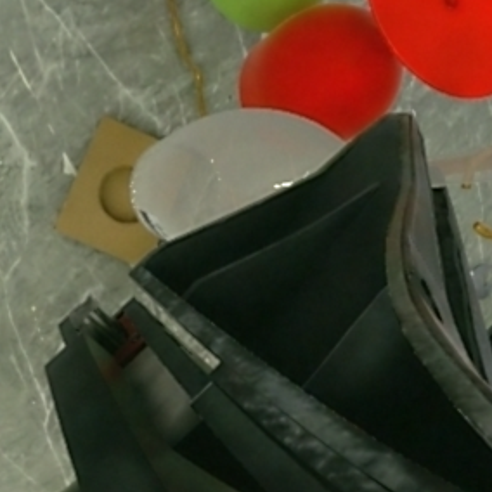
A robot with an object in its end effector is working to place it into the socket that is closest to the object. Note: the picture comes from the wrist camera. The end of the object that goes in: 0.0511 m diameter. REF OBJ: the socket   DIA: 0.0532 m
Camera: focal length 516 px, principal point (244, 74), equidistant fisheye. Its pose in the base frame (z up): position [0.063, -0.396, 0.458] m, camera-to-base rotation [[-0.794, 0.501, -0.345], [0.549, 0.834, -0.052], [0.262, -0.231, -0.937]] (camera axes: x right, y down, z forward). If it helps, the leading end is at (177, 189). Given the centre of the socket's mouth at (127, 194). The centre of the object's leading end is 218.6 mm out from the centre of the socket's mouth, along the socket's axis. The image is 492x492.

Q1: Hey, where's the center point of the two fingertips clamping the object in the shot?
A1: (434, 145)

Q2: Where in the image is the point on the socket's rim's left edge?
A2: (97, 193)

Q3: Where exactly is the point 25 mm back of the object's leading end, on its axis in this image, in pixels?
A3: (203, 188)

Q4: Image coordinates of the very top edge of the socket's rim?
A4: (128, 164)

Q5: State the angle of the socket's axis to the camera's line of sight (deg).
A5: 2 degrees

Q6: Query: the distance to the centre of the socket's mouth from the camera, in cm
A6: 46.1 cm

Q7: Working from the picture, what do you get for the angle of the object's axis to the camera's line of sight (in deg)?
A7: 26 degrees

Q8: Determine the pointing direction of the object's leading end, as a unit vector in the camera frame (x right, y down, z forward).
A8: [-0.56, 0.22, 0.80]

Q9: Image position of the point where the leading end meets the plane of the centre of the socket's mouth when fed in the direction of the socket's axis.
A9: (143, 192)

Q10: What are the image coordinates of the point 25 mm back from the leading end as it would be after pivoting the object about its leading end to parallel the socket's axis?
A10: (185, 188)

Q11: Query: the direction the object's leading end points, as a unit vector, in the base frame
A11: [0.27, -0.17, -0.95]

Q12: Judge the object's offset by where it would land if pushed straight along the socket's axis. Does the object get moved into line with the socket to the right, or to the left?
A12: left

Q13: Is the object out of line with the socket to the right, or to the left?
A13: right

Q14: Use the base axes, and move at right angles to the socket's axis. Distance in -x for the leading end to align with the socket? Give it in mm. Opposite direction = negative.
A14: -12.8

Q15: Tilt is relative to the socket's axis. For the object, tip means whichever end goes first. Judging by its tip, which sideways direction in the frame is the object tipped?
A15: Left

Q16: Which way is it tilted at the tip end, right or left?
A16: left

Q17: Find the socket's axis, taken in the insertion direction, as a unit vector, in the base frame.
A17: [0.00, 0.00, -1.00]
